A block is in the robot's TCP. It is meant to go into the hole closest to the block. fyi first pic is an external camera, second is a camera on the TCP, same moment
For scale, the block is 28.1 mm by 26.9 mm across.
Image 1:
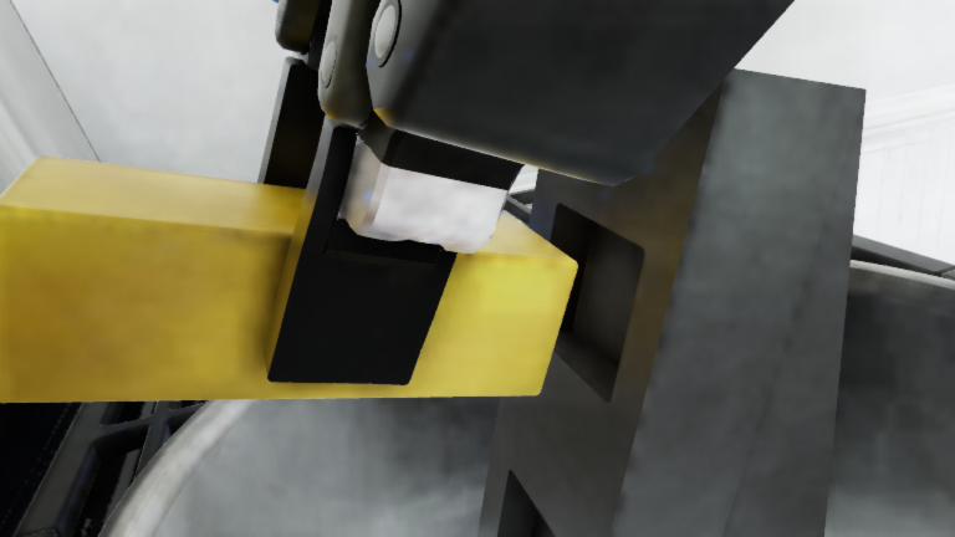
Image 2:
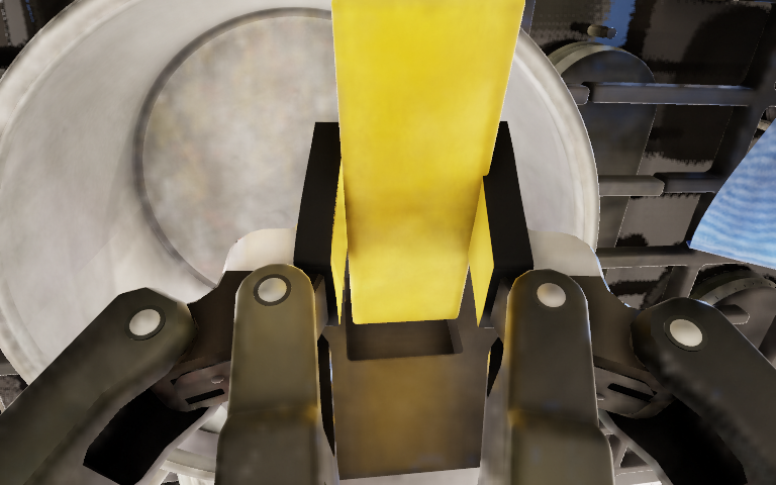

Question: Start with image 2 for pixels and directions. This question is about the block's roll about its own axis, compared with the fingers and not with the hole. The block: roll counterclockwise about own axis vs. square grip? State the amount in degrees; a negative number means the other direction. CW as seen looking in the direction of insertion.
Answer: 6

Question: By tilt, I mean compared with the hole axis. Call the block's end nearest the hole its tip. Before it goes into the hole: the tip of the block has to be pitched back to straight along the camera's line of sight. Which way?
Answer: Toward the lens

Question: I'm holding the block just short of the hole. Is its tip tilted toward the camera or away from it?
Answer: Away from the camera.

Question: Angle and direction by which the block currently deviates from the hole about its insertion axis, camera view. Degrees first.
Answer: 2° clockwise

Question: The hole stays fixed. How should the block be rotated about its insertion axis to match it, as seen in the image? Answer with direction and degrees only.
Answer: counterclockwise 2 degrees

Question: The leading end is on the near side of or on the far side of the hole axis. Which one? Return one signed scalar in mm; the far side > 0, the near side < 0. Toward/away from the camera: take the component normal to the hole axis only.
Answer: 0.5

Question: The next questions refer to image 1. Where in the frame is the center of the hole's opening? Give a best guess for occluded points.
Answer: [581, 296]

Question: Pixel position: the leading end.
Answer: [526, 300]

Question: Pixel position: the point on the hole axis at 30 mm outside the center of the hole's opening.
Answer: [442, 300]

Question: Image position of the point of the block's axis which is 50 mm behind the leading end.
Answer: [259, 283]

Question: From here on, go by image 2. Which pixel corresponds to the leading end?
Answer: [401, 282]

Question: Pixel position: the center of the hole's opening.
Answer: [399, 312]

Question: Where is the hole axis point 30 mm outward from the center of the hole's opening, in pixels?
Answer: [405, 238]

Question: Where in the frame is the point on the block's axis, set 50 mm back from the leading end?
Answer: [410, 135]

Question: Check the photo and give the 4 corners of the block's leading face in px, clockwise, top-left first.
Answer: [350, 249], [443, 245], [458, 320], [352, 326]

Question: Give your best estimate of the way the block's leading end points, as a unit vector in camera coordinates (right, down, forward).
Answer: [-0.02, 0.67, 0.74]

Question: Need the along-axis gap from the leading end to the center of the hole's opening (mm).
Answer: 12.6 mm

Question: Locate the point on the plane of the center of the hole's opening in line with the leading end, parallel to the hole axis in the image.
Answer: [399, 311]

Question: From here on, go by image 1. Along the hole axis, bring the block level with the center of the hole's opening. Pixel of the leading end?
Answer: [581, 298]
